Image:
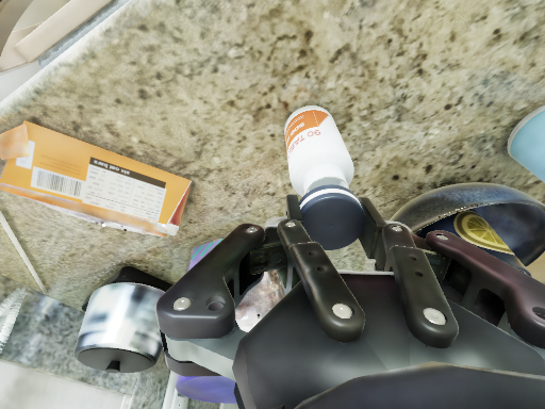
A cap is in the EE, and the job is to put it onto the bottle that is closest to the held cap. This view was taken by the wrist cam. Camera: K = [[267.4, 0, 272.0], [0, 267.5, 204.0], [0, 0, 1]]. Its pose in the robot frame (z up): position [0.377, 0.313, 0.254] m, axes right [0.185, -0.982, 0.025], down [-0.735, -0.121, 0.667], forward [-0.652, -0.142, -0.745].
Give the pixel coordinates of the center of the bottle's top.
(327, 193)
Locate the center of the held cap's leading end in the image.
(327, 212)
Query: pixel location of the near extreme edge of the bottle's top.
(322, 177)
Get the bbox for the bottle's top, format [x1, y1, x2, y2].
[305, 176, 348, 209]
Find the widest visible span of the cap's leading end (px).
65
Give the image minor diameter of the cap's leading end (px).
52
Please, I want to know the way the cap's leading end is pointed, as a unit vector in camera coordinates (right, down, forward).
[0.03, -0.54, 0.84]
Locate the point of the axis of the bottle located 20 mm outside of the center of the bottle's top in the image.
(332, 212)
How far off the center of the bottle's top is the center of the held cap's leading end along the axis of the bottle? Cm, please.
2.85 cm
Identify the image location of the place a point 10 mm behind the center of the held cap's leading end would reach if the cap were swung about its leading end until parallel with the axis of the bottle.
(330, 223)
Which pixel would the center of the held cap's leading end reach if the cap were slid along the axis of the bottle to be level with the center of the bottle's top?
(320, 184)
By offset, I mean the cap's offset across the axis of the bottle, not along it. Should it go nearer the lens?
No
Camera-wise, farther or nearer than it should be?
Nearer
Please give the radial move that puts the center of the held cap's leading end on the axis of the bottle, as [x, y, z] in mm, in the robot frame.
[-7.6, -7.3, 0.0]
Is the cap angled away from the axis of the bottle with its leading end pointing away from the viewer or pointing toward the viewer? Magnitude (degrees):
10° away
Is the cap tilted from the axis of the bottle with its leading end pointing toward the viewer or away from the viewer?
Away
